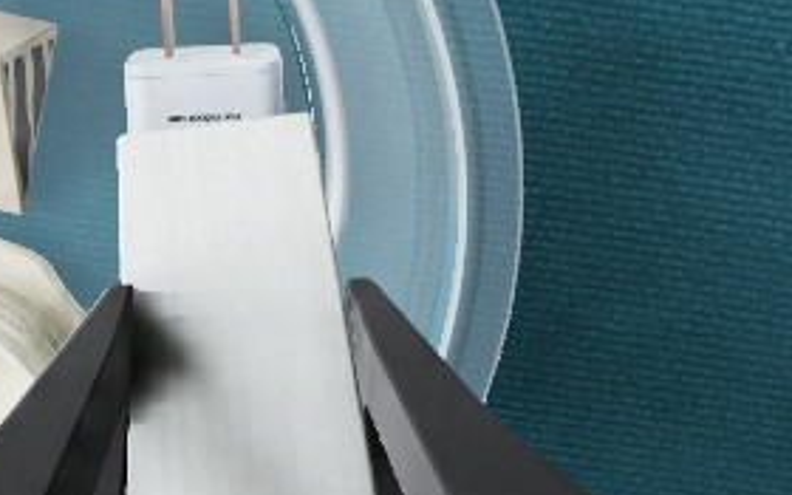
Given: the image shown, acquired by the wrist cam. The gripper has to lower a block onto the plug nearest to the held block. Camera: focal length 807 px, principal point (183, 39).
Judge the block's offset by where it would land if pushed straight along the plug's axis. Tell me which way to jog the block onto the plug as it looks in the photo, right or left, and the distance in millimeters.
Left, 4.6 millimeters
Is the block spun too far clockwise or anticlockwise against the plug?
anticlockwise
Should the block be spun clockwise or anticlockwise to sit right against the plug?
clockwise
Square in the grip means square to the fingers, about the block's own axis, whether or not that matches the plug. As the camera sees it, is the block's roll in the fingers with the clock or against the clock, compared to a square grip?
against the clock
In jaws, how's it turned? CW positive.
-5°
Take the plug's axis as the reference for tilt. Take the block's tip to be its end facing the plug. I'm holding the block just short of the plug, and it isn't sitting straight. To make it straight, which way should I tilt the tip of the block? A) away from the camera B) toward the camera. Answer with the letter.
A
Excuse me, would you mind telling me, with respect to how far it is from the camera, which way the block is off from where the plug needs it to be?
Too far from the camera
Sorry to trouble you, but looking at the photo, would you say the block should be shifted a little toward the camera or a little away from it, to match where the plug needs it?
toward
